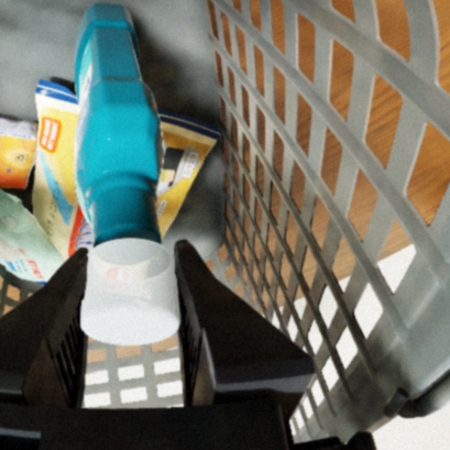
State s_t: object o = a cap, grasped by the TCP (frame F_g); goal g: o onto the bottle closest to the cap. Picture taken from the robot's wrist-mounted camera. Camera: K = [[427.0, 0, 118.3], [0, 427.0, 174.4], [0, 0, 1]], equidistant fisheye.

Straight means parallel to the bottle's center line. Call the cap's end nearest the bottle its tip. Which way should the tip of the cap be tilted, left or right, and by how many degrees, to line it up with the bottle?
Left, 6 degrees

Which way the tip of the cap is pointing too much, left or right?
It points too much to the right.

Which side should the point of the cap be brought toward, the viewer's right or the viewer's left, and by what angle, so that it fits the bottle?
The viewer's left, 6°

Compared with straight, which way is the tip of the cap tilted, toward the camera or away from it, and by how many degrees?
Toward the camera, 4°

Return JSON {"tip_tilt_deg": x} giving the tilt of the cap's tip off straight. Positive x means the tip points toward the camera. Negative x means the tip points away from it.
{"tip_tilt_deg": 4}
